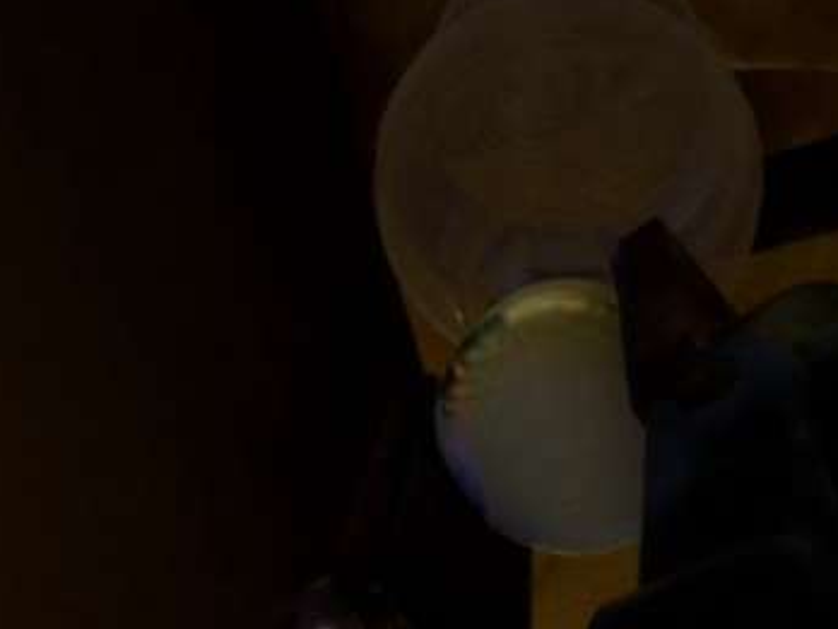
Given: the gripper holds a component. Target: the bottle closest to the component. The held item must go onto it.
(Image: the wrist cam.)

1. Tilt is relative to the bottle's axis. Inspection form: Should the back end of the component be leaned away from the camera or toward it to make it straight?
The back end should be leaned 18.0° away from the camera.

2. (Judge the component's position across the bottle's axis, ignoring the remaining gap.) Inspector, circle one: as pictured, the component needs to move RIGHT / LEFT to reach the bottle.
Left

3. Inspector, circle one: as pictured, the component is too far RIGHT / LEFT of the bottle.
Right

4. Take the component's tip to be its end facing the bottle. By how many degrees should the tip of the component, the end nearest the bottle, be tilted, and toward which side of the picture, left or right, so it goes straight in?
8.3° to the left

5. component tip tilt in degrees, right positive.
8.3

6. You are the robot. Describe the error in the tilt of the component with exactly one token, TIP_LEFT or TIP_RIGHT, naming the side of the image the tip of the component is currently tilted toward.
TIP_RIGHT
